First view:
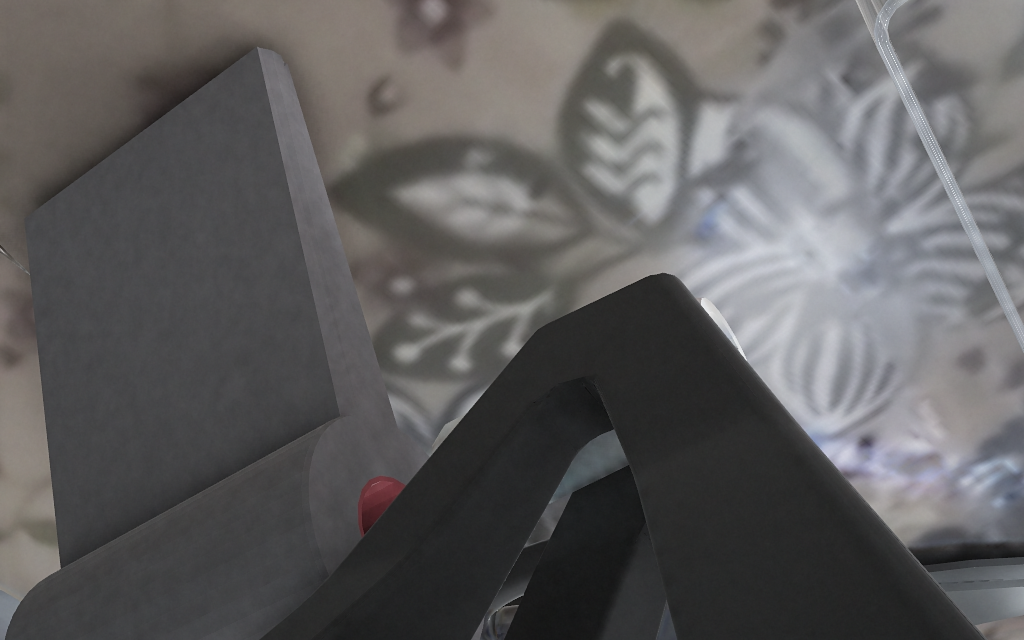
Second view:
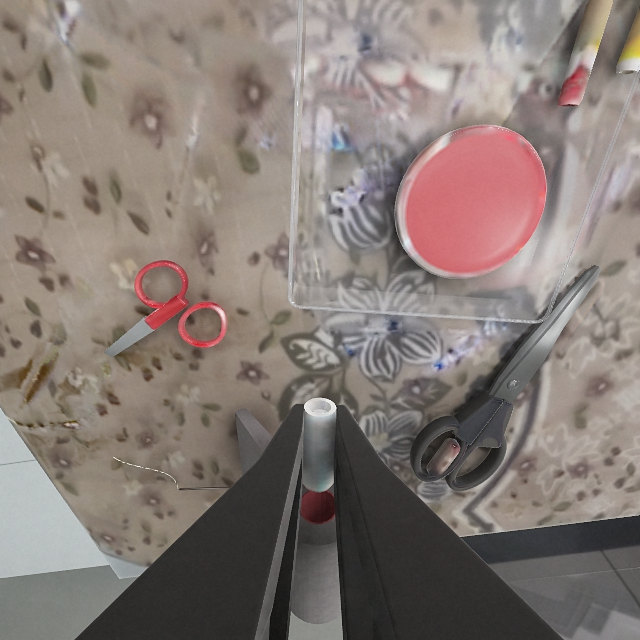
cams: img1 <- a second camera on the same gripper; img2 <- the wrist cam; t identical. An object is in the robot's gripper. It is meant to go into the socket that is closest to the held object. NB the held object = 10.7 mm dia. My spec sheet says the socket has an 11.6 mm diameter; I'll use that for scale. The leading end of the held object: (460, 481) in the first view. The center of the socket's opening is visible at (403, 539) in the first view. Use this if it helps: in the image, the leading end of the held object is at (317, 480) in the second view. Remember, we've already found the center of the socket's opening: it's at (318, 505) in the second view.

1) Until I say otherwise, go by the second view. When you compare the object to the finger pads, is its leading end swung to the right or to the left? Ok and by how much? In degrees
0°
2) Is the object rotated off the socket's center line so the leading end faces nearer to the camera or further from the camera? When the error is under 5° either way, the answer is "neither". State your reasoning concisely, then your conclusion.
If it were straight, the object would be seen about 41° from end-on
It's seen about 43° from end-on
Its back end leans 43 - 41 = 2° further from the camera, so its leading end points nearer to the camera
Final answer: neither
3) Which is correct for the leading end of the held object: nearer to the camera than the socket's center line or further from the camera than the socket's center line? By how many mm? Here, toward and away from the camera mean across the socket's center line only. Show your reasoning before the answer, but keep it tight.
The second view: leading end at (317, 480), socket at (318, 505)
The first view: leading end at (460, 481), socket at (403, 539)
Let g be the gap along the axis, d the offset away from the second view's camera, and s the offset to the right in the second view
s ≈ -0.2 mm
In the second view it looks 7.0 mm out along the axis: 0.61 g + 0.8 d = 7.0
In the first view it looks 7.0 mm out along the axis: 0.84 g + 0.44 d + 0.31 s = 7.0
Solving: g = 6.4 mm, d = 3.9 mm
Final answer: Further, 3.9 mm
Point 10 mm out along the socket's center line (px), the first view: (489, 497)
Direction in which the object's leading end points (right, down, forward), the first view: [-0.82, 0.46, 0.34]
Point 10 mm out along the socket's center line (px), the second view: (318, 483)
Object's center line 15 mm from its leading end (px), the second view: (318, 443)
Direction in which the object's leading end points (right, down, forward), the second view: [-0.03, 0.93, 0.37]
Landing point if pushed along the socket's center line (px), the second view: (317, 494)
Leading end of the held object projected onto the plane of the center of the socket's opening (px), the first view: (408, 508)
